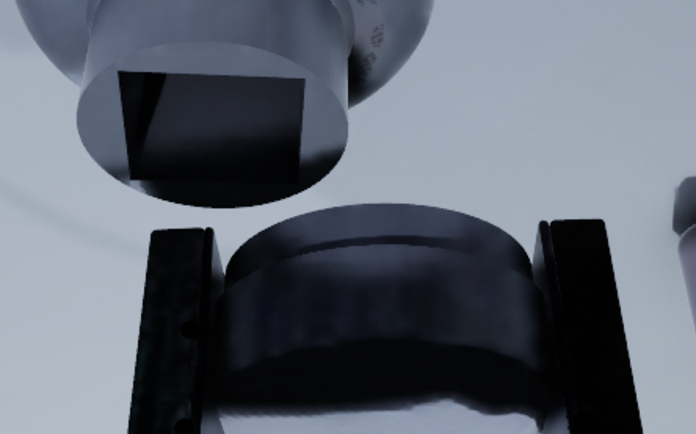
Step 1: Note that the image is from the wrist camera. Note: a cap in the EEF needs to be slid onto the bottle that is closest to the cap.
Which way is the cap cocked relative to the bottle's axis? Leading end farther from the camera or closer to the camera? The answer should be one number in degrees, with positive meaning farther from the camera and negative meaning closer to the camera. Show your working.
Leading end at (377, 282)
10 mm back along its center line: (380, 360)
If it were straight, that would be at (380, 358)
The difference has a component of 2.4 px farther from the camera
At about 4.12 px/mm, that's 2.4 / 4.12 = 0.6 mm
Its back end leans asin(0.6 / 10) = 3° that way, so its leading end points closer to the camera
So: -3

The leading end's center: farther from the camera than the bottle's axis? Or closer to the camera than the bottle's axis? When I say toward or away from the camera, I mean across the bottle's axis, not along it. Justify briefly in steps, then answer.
Leading end at (377, 282), bottle at (213, 132)
Gap along the axis ≈ 13.3 mm
Pushed straight on, it lands at (375, 191)
Its miss has a component of 55.3 px farther from the camera
Scale that way ≈ 4.84 px/mm
Offset = 55.3 / 4.84 = 11.4 mm
So: farther

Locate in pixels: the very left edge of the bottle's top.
(76, 129)

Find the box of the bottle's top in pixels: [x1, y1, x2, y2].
[77, 40, 349, 208]

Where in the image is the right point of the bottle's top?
(349, 135)

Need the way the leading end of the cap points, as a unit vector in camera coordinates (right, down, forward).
[-0.01, -0.81, 0.59]
